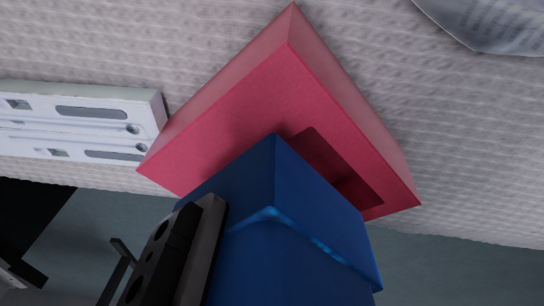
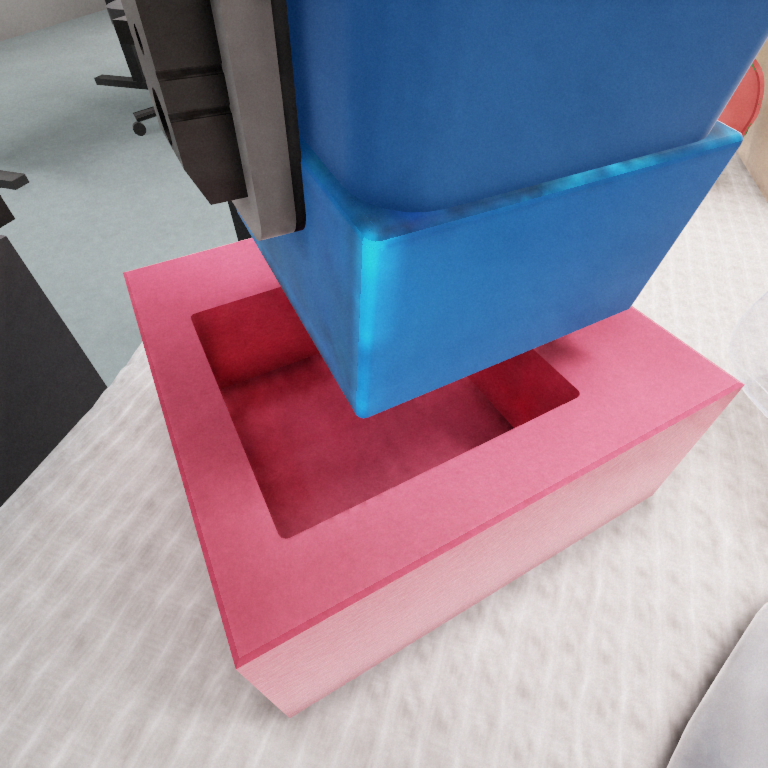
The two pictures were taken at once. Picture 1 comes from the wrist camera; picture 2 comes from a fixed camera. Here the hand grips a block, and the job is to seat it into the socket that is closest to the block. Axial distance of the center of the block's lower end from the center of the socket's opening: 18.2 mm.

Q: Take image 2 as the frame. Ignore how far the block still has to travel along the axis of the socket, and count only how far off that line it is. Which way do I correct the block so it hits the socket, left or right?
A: left

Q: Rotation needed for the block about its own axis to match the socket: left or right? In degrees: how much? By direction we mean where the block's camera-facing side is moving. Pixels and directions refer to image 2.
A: 0°

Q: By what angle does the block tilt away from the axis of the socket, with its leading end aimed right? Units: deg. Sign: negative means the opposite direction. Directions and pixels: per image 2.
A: -5

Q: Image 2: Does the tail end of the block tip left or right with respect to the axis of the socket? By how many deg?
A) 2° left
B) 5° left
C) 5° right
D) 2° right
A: C

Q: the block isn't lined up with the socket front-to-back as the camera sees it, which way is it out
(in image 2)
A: back, away from the camera

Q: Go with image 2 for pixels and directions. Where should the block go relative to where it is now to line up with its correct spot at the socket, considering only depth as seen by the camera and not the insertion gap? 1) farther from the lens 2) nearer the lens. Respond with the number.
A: 2

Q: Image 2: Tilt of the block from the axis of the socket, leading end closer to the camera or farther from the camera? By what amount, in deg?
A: 6° farther

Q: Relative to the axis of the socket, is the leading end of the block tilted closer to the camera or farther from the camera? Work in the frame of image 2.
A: farther
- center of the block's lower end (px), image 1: [268, 209]
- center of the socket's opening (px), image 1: [298, 193]
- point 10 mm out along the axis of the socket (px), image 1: [297, 208]
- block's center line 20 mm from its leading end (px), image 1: [266, 247]
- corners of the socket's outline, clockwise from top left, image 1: [212, 183], [311, 125], [385, 203], [289, 235]
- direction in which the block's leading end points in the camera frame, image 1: [0.03, -0.63, 0.78]
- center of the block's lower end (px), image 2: [424, 255]
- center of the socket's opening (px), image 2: [369, 351]
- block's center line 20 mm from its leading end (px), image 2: [439, 168]
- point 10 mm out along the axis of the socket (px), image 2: [367, 318]
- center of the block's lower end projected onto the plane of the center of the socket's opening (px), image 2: [420, 318]
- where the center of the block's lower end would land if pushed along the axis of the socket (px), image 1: [272, 180]
